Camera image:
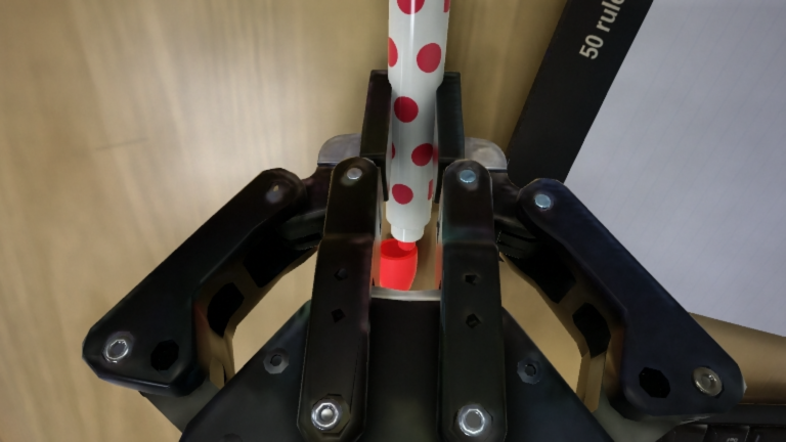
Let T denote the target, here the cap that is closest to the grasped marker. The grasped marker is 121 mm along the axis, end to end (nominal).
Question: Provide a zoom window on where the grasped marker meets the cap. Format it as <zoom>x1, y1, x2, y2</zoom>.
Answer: <zoom>310, 130, 470, 290</zoom>
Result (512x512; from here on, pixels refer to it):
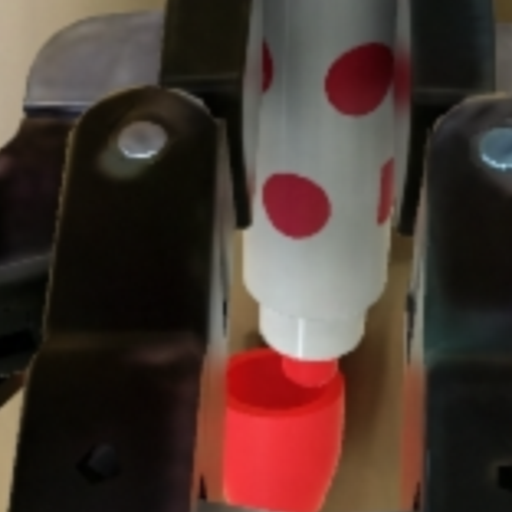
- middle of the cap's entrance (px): (276, 381)
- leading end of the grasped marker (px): (309, 374)
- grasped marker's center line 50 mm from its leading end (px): (328, 7)
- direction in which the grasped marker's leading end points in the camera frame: [-0.02, 0.80, 0.61]
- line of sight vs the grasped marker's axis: 49°
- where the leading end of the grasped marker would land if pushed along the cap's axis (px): (308, 392)
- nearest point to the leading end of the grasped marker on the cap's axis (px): (276, 363)
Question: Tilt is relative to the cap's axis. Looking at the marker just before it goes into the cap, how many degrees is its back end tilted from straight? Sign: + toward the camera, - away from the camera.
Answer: +10°
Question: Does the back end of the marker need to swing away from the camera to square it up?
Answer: Yes
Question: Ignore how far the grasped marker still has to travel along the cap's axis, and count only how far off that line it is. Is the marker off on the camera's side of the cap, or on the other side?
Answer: the camera's side
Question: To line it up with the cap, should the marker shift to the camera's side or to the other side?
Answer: the other side
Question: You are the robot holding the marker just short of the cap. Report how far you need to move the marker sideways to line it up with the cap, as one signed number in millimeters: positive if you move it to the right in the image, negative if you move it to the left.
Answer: -4.2 mm
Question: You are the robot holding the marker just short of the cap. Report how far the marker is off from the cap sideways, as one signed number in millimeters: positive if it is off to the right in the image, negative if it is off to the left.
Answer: +4.2 mm
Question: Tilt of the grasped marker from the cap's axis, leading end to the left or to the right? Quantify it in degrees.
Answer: left, 1°
